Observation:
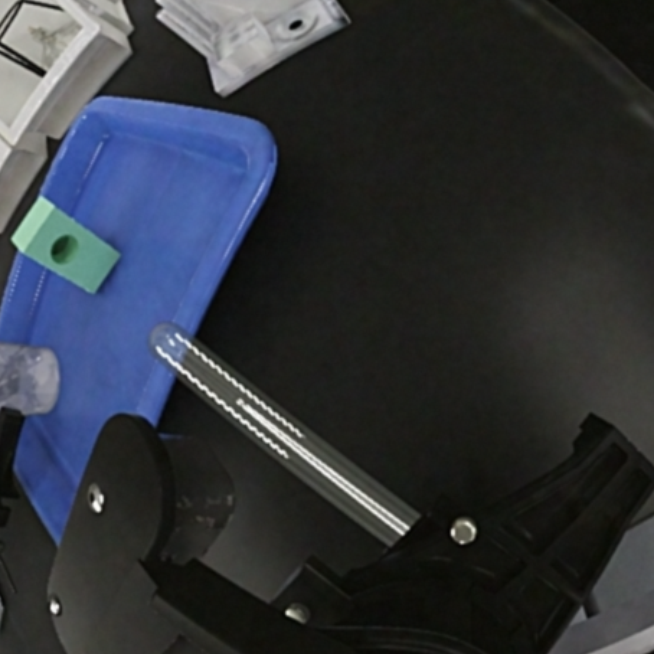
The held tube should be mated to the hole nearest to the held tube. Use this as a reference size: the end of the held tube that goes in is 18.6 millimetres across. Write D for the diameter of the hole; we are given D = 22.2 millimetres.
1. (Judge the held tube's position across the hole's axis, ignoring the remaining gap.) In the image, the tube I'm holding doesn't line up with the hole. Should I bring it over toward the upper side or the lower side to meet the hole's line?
lower

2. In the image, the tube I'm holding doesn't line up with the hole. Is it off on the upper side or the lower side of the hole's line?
upper

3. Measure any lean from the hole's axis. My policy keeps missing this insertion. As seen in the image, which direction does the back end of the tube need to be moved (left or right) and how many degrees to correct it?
Left, 6 degrees

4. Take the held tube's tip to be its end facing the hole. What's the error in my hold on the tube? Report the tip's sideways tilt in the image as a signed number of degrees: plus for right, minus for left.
-6°

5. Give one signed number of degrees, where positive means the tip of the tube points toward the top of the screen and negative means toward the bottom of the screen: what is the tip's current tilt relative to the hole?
16

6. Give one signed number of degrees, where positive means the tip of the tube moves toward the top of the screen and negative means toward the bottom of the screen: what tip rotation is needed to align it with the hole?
-16
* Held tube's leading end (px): [154, 330]
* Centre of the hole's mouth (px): [64, 249]
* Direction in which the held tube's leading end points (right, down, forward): [-0.79, -0.61, 0.06]
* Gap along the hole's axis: 139.4 mm
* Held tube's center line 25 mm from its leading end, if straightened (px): [185, 357]
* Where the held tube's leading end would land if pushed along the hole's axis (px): [53, 240]
